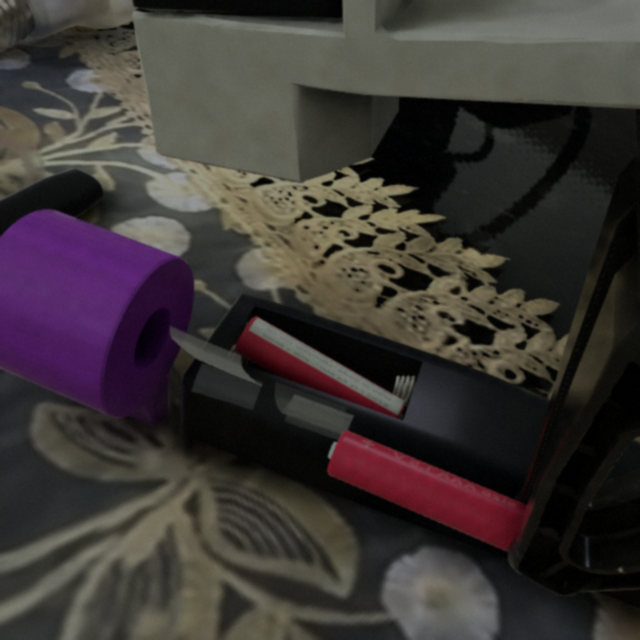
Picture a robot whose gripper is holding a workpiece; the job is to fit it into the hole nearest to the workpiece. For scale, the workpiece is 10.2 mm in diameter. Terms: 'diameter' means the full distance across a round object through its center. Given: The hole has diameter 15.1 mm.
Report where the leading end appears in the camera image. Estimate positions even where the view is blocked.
[331, 449]

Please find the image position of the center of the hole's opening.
[152, 338]

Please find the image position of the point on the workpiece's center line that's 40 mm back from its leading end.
[509, 525]

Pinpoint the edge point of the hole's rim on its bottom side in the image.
[139, 369]

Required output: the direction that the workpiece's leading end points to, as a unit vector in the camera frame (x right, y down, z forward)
[-0.92, -0.35, 0.19]

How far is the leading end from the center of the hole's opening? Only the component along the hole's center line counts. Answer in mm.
47.0 mm

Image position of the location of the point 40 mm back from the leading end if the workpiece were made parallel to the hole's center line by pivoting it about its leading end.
[509, 523]

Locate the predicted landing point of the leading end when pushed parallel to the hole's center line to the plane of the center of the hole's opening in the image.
[141, 371]

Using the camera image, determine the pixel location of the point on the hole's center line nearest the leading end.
[343, 415]

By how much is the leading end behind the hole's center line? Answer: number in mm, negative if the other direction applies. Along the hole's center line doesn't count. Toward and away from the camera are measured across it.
1.8

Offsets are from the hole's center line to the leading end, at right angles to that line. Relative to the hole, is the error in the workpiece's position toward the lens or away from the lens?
Away from the lens

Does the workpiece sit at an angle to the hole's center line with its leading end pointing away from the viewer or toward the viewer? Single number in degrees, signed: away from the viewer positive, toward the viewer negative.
0.2

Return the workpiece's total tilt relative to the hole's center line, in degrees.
0.4°
